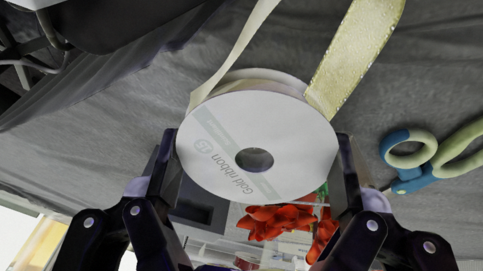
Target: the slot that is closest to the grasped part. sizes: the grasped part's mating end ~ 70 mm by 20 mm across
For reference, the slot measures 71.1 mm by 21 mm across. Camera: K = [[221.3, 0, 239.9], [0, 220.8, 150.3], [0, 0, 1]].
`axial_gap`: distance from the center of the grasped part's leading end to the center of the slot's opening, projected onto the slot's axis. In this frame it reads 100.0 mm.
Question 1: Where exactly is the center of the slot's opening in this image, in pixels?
[180, 206]
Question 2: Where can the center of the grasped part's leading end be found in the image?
[234, 188]
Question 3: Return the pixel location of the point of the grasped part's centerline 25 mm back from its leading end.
[245, 166]
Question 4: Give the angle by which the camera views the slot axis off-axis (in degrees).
19
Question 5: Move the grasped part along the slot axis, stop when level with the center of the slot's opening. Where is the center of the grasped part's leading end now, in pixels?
[199, 224]
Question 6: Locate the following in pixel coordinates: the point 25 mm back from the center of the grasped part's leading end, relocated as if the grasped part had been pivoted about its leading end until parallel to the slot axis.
[249, 173]
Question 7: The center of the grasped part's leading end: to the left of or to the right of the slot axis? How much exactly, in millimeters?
22 mm right
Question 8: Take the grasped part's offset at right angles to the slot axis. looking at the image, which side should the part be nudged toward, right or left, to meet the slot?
left
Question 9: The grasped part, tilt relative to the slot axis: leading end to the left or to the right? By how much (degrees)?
5° right
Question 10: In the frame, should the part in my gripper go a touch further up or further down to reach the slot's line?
up
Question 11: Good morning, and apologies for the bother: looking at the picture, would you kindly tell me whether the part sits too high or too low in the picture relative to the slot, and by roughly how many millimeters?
Too low, by 16 mm
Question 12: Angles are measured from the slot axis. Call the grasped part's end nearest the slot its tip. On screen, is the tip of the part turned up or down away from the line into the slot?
down
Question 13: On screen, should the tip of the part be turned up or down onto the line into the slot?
up
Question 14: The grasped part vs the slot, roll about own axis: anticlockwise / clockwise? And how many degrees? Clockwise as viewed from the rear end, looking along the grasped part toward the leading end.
0°
